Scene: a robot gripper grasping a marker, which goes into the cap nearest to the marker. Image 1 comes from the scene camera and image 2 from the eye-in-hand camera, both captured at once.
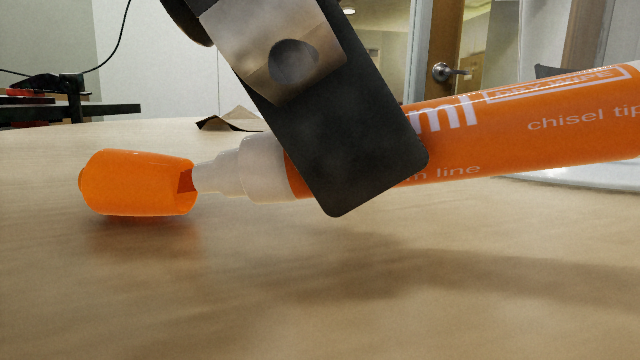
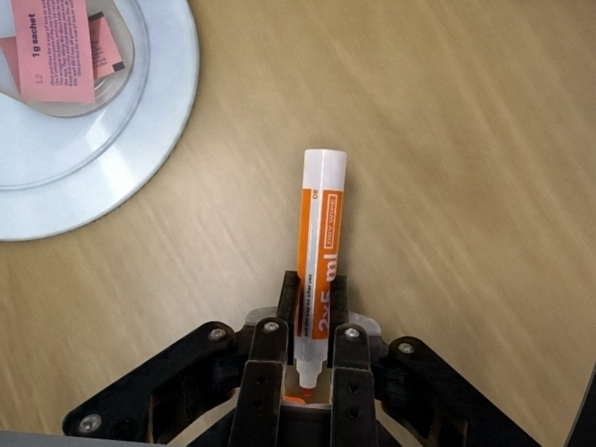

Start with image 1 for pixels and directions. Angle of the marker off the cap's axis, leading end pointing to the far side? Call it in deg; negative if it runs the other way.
3
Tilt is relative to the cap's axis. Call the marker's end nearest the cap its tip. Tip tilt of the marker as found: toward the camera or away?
As found, the tip is tilted 3° away from the camera.
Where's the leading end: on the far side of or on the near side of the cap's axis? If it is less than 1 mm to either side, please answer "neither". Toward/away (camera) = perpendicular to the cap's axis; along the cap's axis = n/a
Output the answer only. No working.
near side
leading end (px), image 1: (178, 186)
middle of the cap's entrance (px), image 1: (186, 186)
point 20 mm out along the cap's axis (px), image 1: (258, 191)
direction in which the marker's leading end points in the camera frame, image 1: [-0.97, 0.14, 0.19]
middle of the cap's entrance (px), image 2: (288, 400)
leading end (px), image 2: (306, 397)
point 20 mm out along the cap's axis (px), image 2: (292, 355)
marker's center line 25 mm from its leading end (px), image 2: (311, 342)
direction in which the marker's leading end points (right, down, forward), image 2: [-0.08, 1.00, 0.05]
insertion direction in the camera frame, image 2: [-0.08, 0.98, -0.15]
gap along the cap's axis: 2.7 mm
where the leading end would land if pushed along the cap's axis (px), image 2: (306, 403)
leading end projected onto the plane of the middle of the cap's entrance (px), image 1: (168, 185)
